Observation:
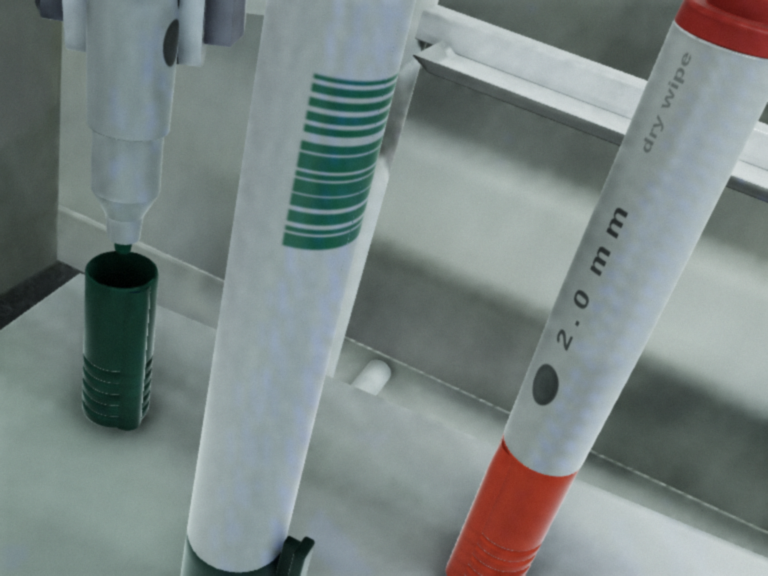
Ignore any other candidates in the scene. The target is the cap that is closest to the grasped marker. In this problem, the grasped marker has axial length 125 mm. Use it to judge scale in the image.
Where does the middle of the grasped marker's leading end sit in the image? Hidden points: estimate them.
(122, 253)

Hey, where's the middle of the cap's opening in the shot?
(122, 270)

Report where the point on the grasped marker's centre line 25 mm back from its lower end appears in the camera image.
(128, 149)

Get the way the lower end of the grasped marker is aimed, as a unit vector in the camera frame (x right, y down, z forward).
[-0.20, 0.84, 0.50]

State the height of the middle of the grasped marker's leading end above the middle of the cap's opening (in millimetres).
5 mm

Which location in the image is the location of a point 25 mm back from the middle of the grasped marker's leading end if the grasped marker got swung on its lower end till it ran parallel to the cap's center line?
(130, 153)

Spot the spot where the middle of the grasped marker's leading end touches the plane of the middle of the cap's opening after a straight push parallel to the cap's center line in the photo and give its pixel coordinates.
(121, 271)

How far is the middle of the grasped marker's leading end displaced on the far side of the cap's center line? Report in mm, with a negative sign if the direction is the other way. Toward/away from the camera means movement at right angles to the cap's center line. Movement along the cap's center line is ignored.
0

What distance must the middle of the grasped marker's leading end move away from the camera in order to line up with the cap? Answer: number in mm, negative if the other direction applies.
0

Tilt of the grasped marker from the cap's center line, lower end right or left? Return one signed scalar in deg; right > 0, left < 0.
+1

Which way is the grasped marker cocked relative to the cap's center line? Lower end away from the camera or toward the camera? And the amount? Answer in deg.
toward, 4°

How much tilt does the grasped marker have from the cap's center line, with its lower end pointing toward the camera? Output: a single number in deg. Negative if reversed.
+4
